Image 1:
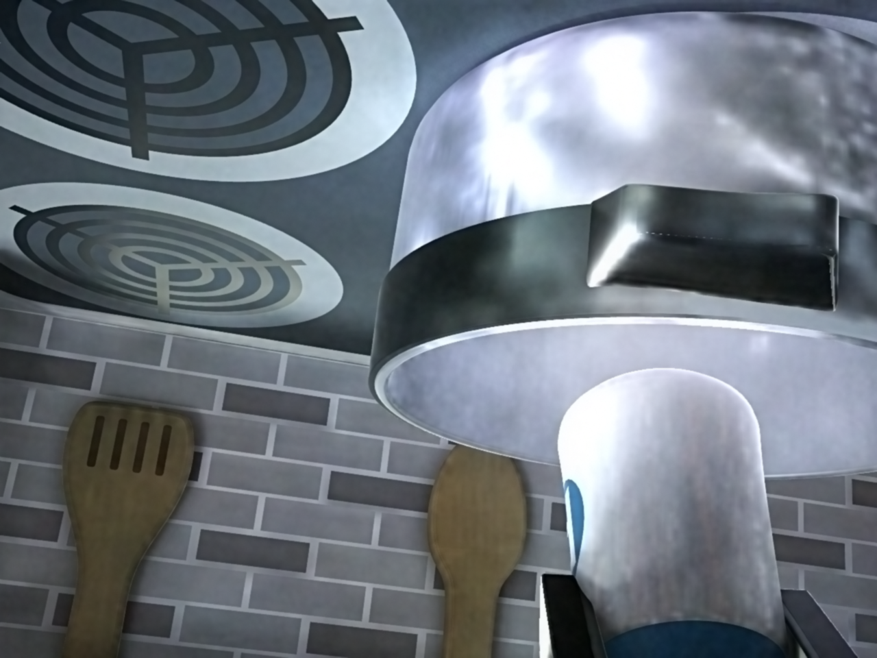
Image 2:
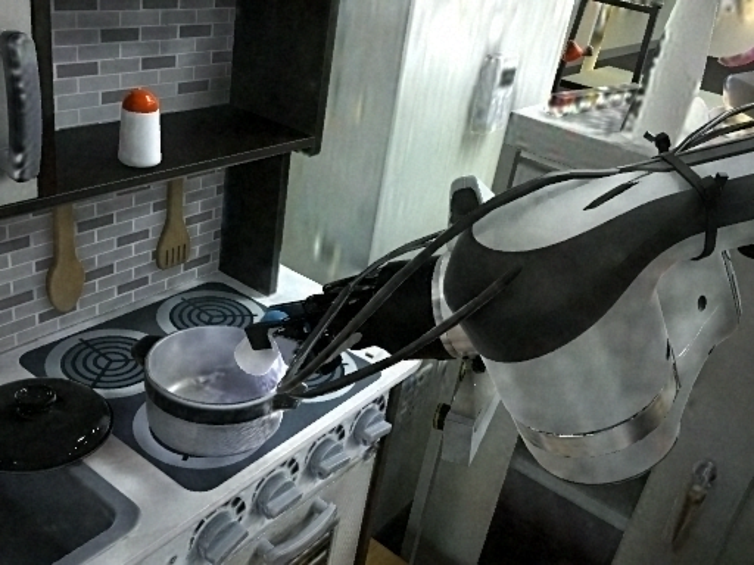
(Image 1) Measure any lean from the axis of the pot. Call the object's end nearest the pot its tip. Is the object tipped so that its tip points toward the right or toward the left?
Its tip points toward the left.
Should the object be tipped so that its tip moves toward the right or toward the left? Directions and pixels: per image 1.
Its tip should move toward the right.
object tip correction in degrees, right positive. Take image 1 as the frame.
7
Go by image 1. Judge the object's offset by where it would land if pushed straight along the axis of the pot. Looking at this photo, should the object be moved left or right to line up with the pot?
It should be moved right.
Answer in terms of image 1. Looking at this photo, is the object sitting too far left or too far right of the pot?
It's sitting too far left.
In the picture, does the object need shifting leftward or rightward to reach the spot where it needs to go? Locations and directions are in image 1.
It needs shifting rightward.
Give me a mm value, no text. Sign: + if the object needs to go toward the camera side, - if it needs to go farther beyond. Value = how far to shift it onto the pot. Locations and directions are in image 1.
-28.4
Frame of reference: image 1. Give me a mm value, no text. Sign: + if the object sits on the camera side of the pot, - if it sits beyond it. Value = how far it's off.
28.4
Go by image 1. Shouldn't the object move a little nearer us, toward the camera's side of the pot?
No
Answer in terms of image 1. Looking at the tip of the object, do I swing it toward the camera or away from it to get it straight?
Toward
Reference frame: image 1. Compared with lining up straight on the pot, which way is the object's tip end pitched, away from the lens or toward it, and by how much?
Away from the lens, 26°
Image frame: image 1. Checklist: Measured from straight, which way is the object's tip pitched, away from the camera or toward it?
The tip is pitched 26° away from the camera.
